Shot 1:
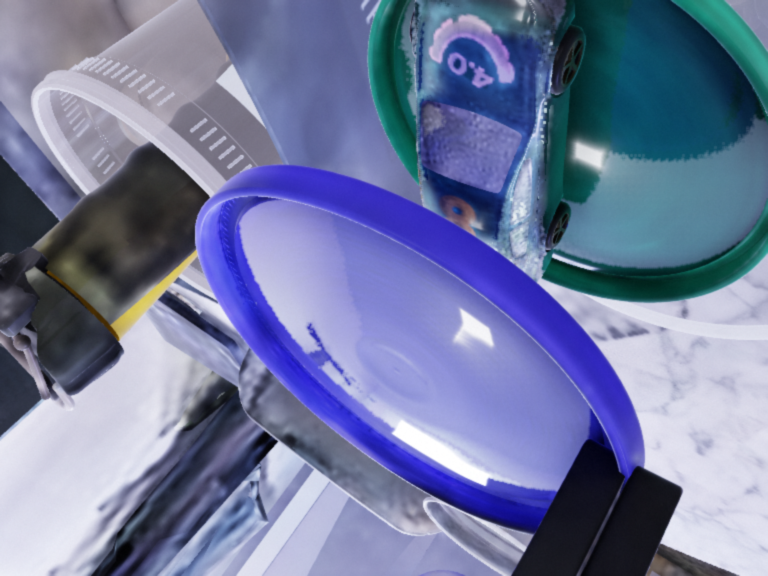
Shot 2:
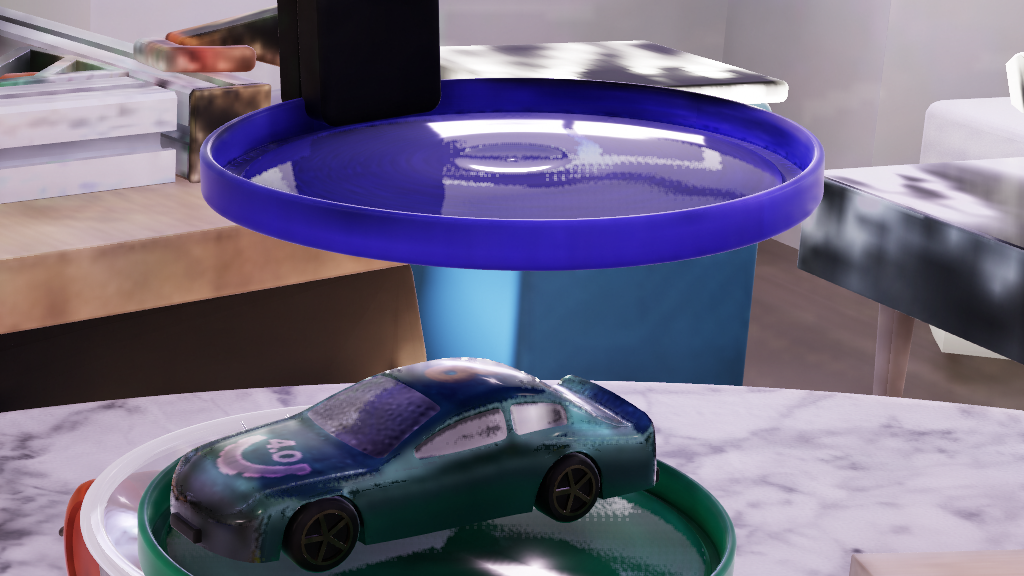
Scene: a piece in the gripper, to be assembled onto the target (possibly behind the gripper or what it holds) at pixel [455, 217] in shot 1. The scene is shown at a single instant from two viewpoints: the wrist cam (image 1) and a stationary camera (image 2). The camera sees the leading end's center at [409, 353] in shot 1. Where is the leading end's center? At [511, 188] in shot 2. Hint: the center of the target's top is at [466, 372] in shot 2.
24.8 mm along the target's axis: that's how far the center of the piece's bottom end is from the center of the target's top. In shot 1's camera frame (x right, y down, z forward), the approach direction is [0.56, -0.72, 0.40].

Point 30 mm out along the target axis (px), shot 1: [362, 338]
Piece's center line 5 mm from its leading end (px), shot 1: [393, 374]
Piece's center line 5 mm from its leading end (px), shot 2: [511, 153]
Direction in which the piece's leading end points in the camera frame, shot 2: [-0.01, 0.95, 0.30]
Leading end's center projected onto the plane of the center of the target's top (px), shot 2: [499, 354]
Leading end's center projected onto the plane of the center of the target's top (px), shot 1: [479, 256]

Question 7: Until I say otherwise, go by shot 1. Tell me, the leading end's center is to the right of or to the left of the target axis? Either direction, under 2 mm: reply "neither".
Right

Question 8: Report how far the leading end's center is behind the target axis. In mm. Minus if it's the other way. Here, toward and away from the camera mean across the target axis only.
6

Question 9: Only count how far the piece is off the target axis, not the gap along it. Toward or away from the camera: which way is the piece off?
Away from the camera

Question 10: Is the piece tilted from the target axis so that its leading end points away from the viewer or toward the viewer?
Away

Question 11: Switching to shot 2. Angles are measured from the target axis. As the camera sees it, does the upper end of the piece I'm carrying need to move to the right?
Yes

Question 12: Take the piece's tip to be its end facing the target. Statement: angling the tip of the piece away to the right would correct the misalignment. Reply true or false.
false
